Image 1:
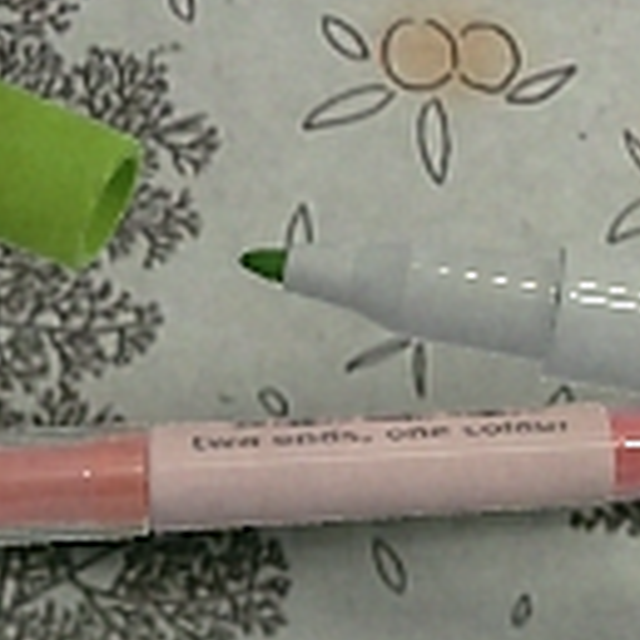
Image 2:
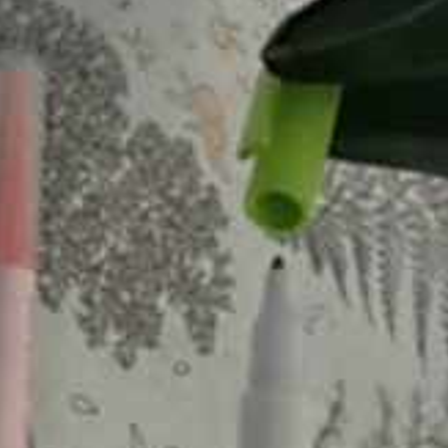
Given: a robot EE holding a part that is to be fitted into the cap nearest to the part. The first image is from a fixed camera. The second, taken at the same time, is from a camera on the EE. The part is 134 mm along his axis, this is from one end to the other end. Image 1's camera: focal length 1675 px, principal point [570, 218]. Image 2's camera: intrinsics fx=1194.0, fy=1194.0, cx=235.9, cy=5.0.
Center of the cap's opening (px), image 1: [108, 206]
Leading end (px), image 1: [239, 259]
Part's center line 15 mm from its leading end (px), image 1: [438, 292]
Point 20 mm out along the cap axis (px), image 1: [350, 309]
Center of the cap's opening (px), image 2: [276, 210]
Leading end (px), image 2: [278, 254]
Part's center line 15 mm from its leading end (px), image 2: [276, 345]
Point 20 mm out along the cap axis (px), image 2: [251, 308]
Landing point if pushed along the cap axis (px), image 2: [291, 201]
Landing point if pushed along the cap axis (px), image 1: [100, 199]
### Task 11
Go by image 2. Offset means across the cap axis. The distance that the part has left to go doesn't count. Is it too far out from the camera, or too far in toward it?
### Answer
Too far in toward the camera, 2.9 mm.
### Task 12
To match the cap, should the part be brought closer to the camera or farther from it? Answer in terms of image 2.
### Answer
Farther
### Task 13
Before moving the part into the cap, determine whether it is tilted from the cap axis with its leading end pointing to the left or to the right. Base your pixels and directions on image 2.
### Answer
Left
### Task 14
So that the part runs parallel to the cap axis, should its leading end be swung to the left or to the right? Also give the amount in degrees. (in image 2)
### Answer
11° right
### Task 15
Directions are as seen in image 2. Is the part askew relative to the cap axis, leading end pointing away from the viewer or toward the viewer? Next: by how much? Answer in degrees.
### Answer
8° toward
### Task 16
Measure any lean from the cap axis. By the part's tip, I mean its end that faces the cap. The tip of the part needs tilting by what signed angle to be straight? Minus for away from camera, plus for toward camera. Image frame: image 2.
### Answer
-8°
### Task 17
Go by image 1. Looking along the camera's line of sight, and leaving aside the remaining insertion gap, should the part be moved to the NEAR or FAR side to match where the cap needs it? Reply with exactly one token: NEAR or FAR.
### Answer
FAR
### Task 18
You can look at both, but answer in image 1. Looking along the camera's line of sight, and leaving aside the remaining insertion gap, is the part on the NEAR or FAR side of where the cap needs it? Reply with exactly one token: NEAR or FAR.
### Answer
NEAR
